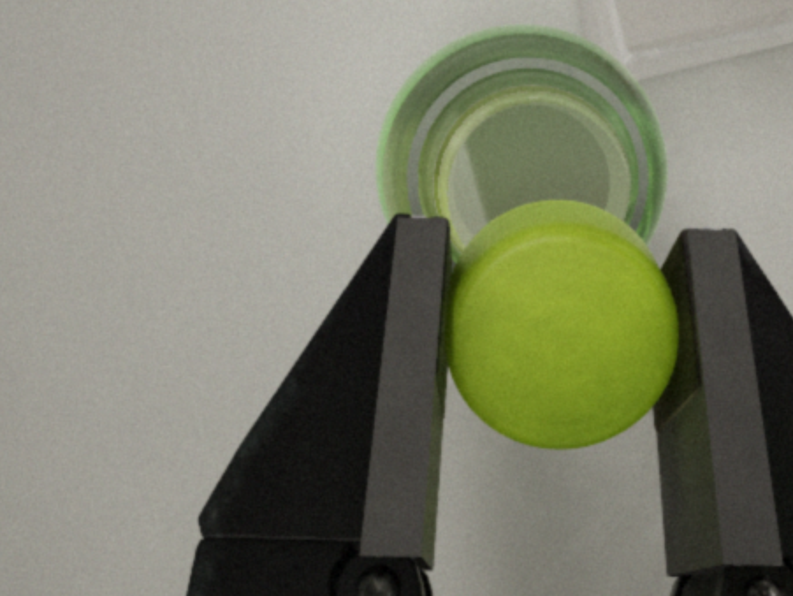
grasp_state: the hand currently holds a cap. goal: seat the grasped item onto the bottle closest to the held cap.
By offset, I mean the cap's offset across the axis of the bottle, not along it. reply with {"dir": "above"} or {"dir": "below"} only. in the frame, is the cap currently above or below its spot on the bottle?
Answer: {"dir": "below"}

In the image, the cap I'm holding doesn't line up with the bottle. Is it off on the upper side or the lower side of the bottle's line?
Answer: lower

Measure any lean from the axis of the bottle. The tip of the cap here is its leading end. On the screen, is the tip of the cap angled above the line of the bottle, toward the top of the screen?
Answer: Yes

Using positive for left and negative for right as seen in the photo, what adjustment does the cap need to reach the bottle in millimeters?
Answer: +2.2 mm

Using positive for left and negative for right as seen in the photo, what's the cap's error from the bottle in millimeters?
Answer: -2.2 mm
